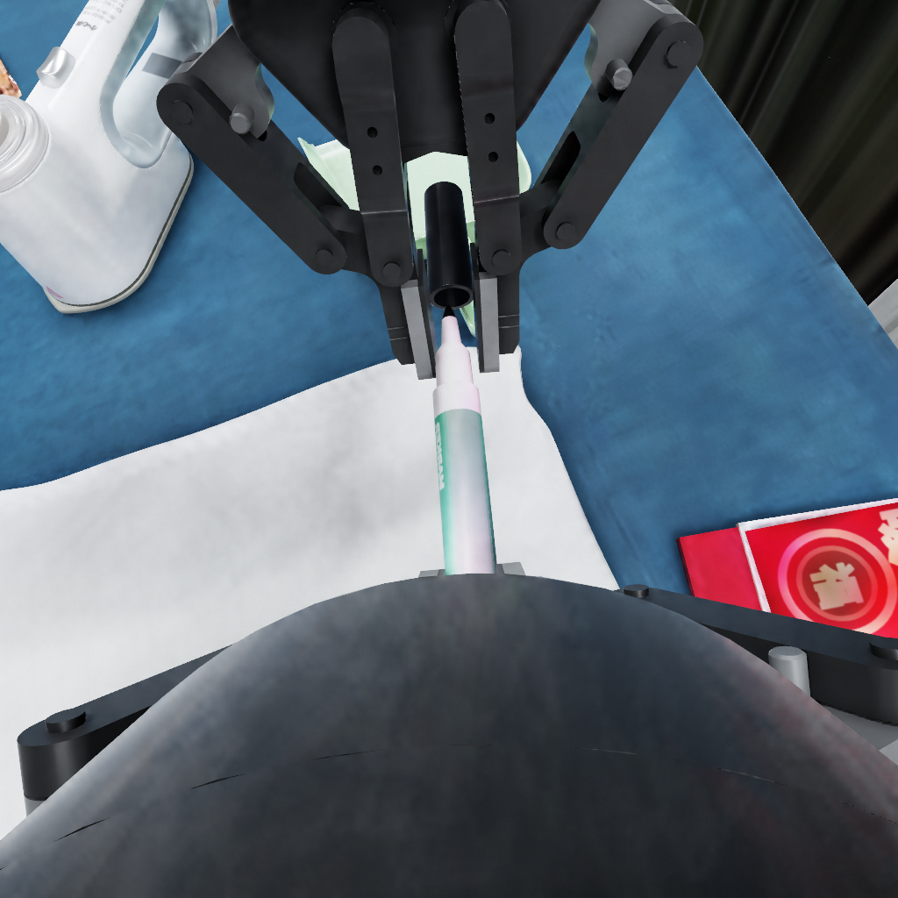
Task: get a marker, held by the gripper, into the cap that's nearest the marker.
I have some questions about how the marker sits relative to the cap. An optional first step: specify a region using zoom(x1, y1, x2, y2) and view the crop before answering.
zoom(390, 250, 530, 390)
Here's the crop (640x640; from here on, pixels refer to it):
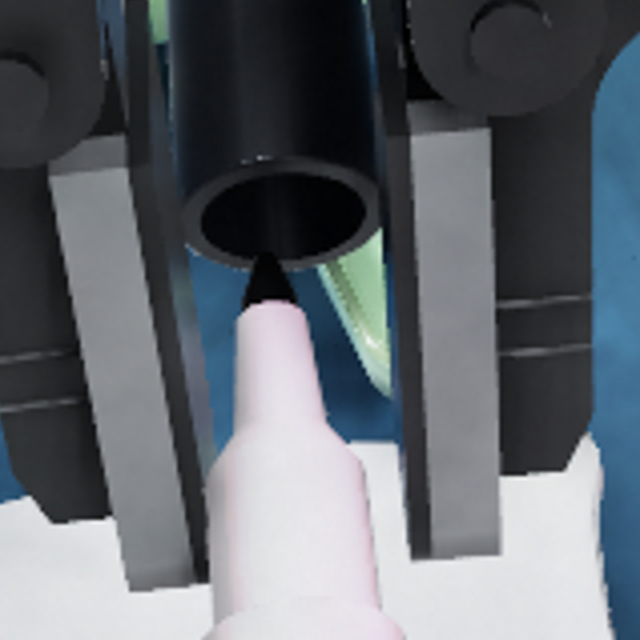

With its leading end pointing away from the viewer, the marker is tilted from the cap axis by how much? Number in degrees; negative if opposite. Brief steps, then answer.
Leading end at x=266, y=258
30 mm back along its center line: x=296, y=601
If it were straight, that would be at x=296, y=626
The difference has a component of 21.4 px toward the viewer
At about 5.75 px/mm, that's 21.4 / 5.75 = 3.7 mm
Its back end leans asin(3.7 / 30) = 7° that way, so its leading end points away from the viewer
Answer: 7

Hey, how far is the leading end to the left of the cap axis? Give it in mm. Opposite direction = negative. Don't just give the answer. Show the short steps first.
Leading end at x=266, y=258, cap at x=283, y=218
Gap along the axis ≈ 3.0 mm
Pushed straight in, it lands at x=263, y=223
Its miss has a component of 20.3 px to the left
Scale that way ≈ 13.44 px/mm
Offset = 20.3 / 13.44 = 1.5 mm
Answer: 1.5
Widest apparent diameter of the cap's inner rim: 166 px
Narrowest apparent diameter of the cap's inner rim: 88 px
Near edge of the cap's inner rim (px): x=279, y=173
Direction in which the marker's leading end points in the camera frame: [-0.07, -0.90, 0.43]
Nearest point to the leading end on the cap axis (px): x=286, y=253
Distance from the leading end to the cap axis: 1.6 mm
